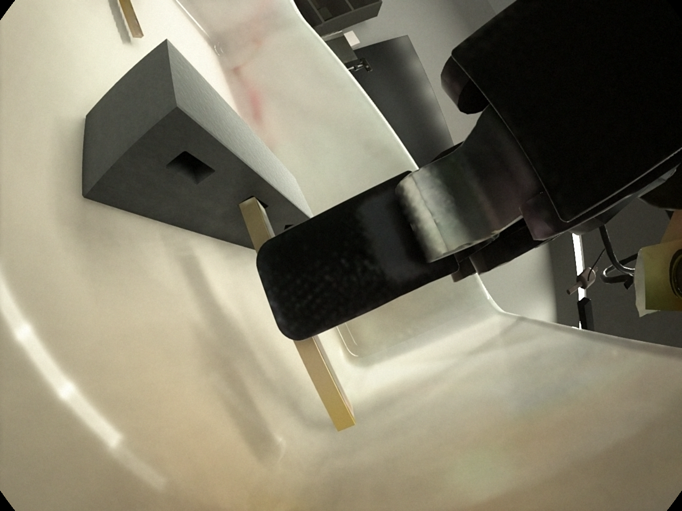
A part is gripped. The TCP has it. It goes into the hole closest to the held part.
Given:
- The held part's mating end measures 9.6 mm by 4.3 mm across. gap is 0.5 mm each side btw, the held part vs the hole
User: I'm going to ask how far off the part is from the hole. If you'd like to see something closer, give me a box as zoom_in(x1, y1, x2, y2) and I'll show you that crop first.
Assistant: zoom_in(200, 150, 300, 250)
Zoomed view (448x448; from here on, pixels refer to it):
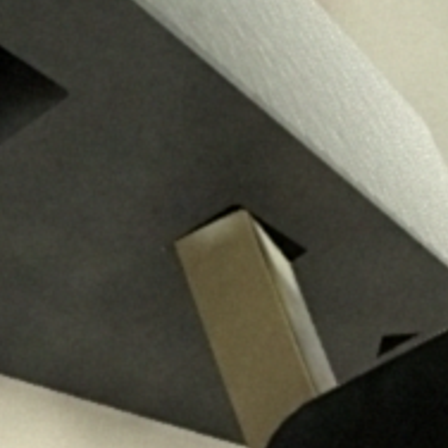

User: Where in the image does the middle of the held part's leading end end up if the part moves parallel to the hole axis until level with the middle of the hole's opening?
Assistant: (216, 205)

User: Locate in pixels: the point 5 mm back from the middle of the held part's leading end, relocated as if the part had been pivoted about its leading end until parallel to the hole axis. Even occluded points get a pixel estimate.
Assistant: (263, 321)

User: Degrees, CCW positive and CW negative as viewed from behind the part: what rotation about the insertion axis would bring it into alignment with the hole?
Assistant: 11°

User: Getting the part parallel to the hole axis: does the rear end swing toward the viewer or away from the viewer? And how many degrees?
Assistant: 1 degree toward

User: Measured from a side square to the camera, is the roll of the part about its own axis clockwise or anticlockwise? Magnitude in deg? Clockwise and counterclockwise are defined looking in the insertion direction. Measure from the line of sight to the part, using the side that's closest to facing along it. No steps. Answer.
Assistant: 9 degrees anticlockwise

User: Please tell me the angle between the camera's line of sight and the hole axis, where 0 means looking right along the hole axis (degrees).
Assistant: 63

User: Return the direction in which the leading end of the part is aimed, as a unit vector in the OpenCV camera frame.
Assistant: [-0.42, -0.89, 0.17]

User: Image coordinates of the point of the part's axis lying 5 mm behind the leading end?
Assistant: (261, 322)

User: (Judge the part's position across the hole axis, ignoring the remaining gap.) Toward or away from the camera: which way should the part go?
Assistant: Away from the camera

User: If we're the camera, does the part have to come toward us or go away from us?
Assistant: away from us

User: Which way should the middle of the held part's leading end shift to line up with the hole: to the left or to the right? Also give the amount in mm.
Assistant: 0 mm

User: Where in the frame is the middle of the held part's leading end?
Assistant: (233, 247)

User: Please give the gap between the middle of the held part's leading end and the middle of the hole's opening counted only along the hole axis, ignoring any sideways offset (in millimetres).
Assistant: 3

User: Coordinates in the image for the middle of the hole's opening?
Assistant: (239, 249)

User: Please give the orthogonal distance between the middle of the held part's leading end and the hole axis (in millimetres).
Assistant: 6
